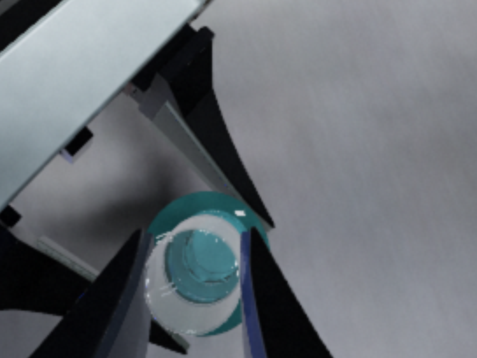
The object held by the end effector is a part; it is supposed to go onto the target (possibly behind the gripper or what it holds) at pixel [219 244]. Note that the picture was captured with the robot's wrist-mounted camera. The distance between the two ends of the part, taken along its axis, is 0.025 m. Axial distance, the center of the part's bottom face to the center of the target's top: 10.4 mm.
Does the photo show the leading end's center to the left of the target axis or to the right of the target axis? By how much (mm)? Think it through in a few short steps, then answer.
Leading end at (204,259), target at (219,244)
Gap along the axis ≈ 10.4 mm
Pushed straight on, it lands at (201,262)
Its miss has a component of 16.6 px left
Scale that way ≈ 3.81 px/mm
Offset = 16.6 / 3.81 = 4.4 mm
Answer: 4.4 mm left
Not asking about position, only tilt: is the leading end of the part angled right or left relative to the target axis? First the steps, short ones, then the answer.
Leading end at (204,259)
20 mm back along its center line: (195,275)
If it were straight, that would be at (210,252)
The difference has a component of 13.5 px left
At about 4.92 px/mm, that's 13.5 / 4.92 = 2.7 mm
Its rear end leans asin(2.7 / 20) = 8° that way, so its leading end points right
Answer: right
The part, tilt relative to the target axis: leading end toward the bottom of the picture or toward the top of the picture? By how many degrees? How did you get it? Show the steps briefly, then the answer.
Leading end at (204,259)
20 mm back along its center line: (195,275)
If it were straight, that would be at (210,252)
The difference has a component of 22.9 px toward the bottom of the picture
At about 5.39 px/mm, that's 22.9 / 5.39 = 4.2 mm
Its rear end leans asin(4.2 / 20) = 12° that way, so its leading end points toward the top of the picture
Answer: 12° up
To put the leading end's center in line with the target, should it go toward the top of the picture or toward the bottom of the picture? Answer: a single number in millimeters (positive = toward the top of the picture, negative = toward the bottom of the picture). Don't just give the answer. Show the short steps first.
Leading end at (204,259), target at (219,244)
Gap along the axis ≈ 10.4 mm
Pushed straight on, it lands at (201,262)
Its miss has a component of 18.7 px toward the bottom of the picture
Scale that way ≈ 4.15 px/mm
Offset = 18.7 / 4.15 = 4.5 mm
Answer: 4.5
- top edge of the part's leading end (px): (205,214)
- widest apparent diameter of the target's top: 59 px
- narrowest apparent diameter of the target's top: 54 px
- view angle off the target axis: 7°
